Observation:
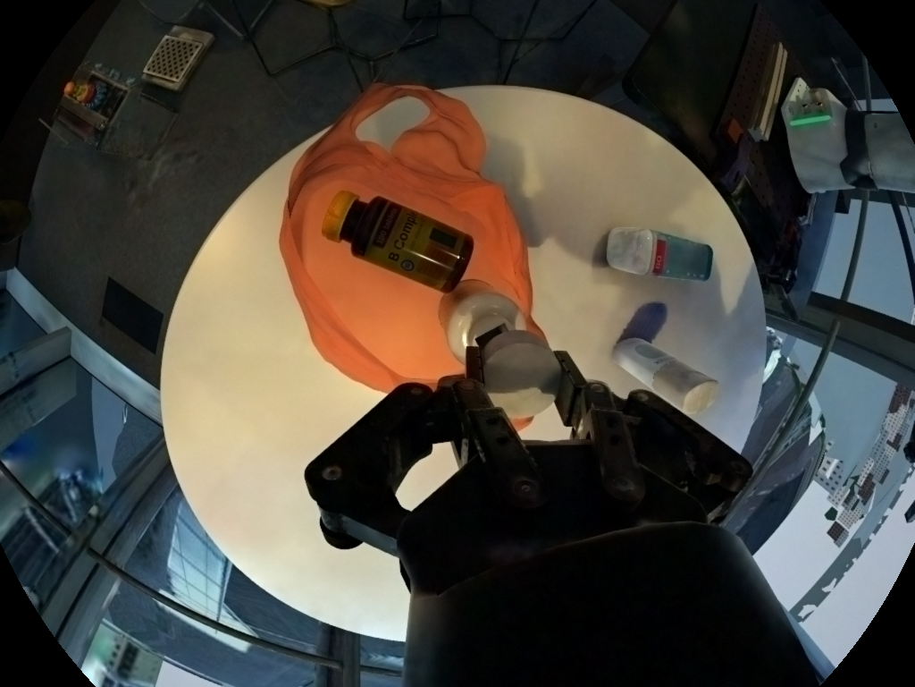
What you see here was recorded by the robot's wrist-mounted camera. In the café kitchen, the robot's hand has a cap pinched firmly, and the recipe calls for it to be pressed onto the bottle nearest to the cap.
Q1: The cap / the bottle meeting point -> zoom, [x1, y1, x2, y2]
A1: [440, 270, 590, 420]
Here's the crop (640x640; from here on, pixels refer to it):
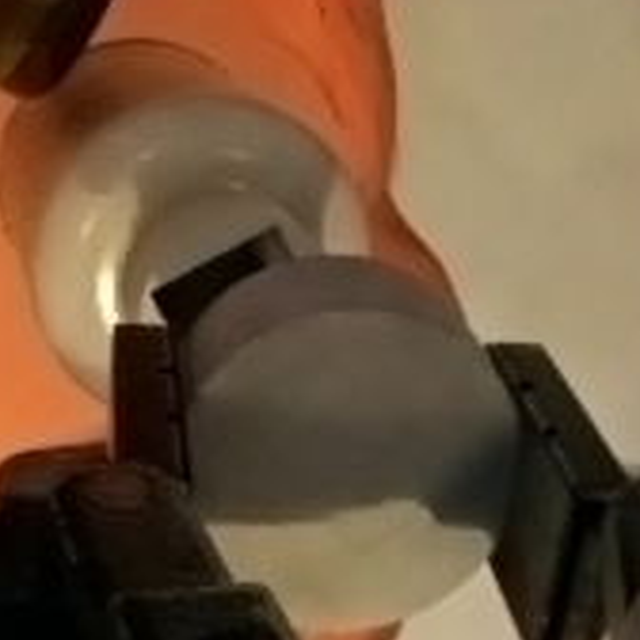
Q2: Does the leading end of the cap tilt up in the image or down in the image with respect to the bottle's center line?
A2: Up
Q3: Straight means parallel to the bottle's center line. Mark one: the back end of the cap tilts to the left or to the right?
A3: left
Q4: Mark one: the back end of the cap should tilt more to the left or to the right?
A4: right
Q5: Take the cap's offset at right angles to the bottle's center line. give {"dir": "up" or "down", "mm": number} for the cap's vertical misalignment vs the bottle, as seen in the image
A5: {"dir": "up", "mm": 3.9}
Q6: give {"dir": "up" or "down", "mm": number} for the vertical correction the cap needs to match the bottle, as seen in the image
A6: {"dir": "down", "mm": 3.9}
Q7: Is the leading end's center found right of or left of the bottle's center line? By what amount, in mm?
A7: 1.4 mm left
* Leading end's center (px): (325, 406)
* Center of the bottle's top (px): (243, 317)
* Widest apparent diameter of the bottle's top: 212 px
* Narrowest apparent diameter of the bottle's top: 193 px
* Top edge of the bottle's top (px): (247, 214)
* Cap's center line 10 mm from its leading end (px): (337, 444)
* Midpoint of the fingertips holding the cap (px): (322, 407)
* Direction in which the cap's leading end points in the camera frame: [0.02, -0.38, 0.93]
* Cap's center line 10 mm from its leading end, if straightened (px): (352, 440)
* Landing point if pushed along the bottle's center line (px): (235, 293)
